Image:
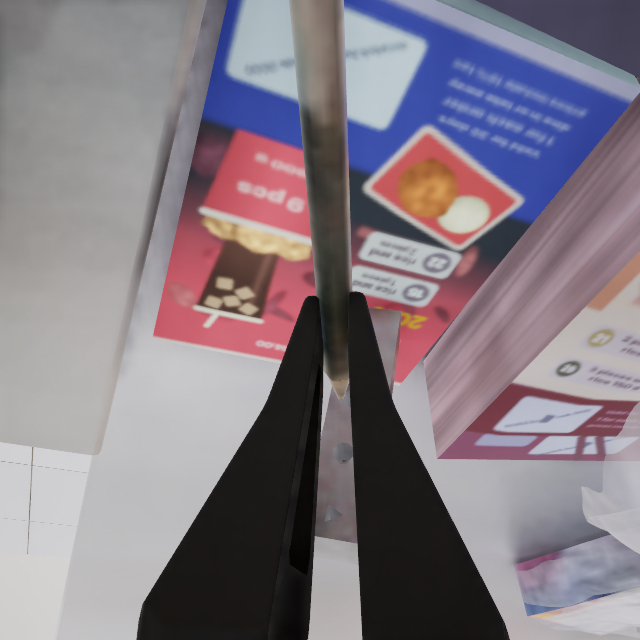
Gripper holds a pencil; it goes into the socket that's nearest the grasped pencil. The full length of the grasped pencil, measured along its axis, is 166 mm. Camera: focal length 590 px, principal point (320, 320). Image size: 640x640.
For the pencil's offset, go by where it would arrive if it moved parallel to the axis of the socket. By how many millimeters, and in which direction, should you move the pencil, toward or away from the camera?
5.5 mm toward the camera
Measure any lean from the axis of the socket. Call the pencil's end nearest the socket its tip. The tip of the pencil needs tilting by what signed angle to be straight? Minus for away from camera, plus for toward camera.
-4°
